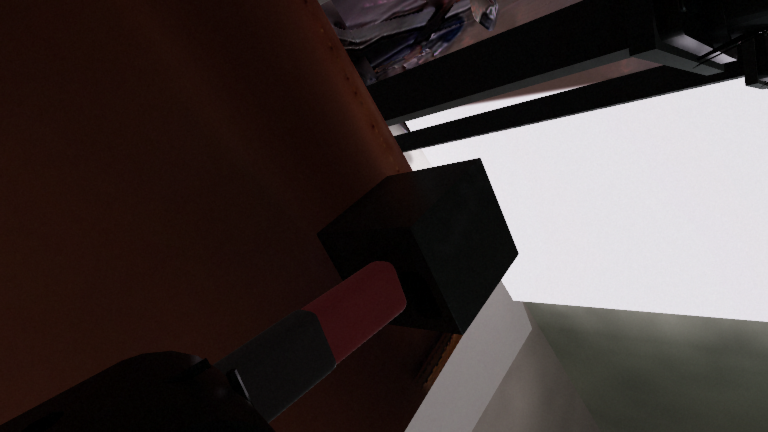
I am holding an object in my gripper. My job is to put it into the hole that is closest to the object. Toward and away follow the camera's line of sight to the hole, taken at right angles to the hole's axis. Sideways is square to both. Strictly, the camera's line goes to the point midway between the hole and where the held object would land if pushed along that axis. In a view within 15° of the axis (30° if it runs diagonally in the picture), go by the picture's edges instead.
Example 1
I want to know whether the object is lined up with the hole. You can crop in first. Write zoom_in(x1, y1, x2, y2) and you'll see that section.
zoom_in(220, 152, 500, 432)
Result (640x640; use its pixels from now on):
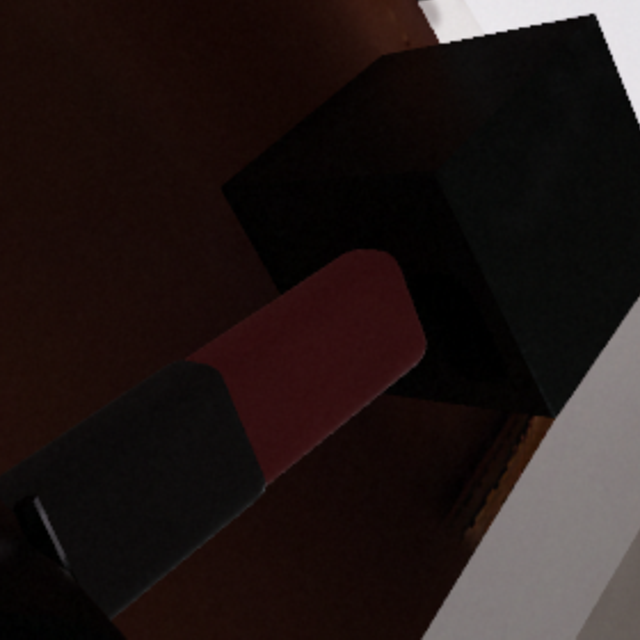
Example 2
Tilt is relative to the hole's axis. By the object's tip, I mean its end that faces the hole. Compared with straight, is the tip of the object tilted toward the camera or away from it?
The tip is tilted 2° away from the camera.
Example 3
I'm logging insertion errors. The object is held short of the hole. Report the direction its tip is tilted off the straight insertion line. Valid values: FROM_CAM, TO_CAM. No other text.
FROM_CAM
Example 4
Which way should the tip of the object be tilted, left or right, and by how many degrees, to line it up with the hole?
Left, 8 degrees
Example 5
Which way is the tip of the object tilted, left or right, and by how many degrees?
Right, 8 degrees
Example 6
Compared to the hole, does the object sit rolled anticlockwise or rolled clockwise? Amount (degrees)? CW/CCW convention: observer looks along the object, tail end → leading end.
0°
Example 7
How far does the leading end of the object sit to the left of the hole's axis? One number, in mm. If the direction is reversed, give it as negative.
10.6
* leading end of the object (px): [396, 295]
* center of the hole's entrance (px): [457, 328]
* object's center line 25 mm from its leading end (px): [283, 382]
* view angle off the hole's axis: 56°
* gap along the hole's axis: 2.9 mm
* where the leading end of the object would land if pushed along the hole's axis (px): [407, 284]
